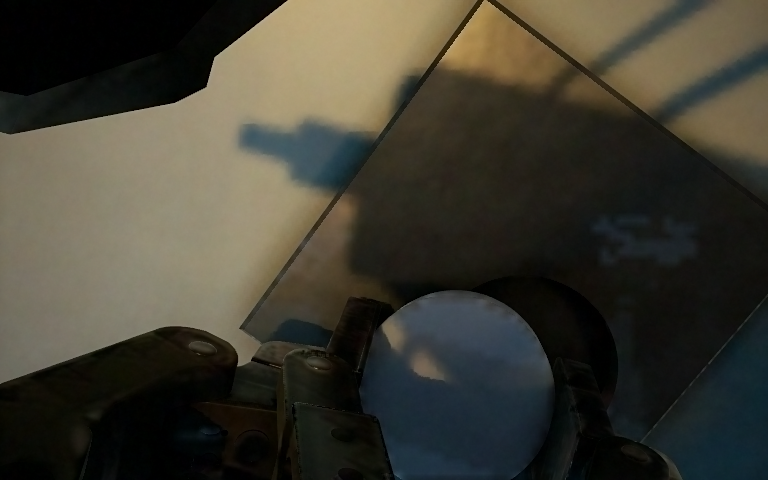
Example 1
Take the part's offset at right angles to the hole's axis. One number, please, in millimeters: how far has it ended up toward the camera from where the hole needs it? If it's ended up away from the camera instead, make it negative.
-1 mm
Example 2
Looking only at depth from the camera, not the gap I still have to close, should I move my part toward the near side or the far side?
Toward the near side.
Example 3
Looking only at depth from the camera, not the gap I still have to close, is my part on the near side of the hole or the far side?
It's on the far side.
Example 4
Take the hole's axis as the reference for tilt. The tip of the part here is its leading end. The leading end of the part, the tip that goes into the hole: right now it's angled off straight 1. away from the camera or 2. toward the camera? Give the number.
1
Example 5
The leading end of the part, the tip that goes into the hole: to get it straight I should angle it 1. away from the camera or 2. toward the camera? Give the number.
2
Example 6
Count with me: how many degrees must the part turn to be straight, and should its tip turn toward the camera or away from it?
9.4 degrees, toward the camera.
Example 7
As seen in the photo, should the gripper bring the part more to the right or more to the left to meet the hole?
It should bring it more to the right.
